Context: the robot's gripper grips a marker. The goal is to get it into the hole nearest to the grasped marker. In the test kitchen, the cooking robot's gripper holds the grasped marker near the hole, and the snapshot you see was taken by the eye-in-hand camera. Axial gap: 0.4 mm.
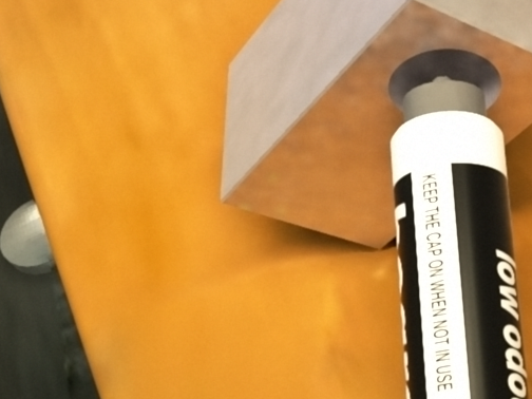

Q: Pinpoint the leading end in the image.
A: (441,77)
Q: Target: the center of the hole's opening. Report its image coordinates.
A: (445,87)
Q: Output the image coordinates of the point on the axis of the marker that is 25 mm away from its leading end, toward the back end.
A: (453,219)
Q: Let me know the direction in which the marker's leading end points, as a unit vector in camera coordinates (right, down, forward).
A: [-0.08, -0.92, 0.38]
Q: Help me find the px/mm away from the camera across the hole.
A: 3.8
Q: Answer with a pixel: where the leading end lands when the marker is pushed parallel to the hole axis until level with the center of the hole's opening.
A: (441,75)
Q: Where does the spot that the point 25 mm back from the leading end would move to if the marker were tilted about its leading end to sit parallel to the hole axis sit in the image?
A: (451,205)
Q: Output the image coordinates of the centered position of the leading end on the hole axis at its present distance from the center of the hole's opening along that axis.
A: (445,89)
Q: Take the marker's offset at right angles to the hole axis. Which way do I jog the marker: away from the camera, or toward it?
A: away
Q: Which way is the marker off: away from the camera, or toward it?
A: toward
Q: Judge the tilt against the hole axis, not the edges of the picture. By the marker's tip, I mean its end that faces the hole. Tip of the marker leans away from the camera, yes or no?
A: No
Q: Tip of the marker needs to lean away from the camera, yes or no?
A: Yes
